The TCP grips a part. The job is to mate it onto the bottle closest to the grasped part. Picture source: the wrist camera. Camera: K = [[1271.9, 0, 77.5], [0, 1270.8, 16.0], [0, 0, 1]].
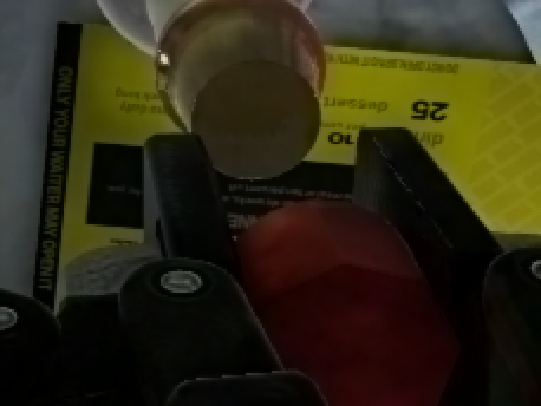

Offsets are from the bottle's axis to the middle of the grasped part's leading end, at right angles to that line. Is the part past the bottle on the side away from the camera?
Yes
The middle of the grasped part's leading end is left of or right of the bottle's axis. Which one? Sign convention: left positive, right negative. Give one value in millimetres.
-0.8
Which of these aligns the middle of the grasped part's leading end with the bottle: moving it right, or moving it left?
left
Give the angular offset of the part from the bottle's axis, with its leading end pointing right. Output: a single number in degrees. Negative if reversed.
-4
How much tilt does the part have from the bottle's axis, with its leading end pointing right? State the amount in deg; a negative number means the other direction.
-4
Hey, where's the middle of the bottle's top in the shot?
(255, 121)
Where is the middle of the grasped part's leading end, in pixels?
(315, 291)
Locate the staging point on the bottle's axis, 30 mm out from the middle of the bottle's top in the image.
(287, 225)
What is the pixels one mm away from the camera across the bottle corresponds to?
6.6
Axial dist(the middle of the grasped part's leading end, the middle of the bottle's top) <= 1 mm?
no
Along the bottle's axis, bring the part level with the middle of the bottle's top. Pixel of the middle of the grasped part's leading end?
(274, 162)
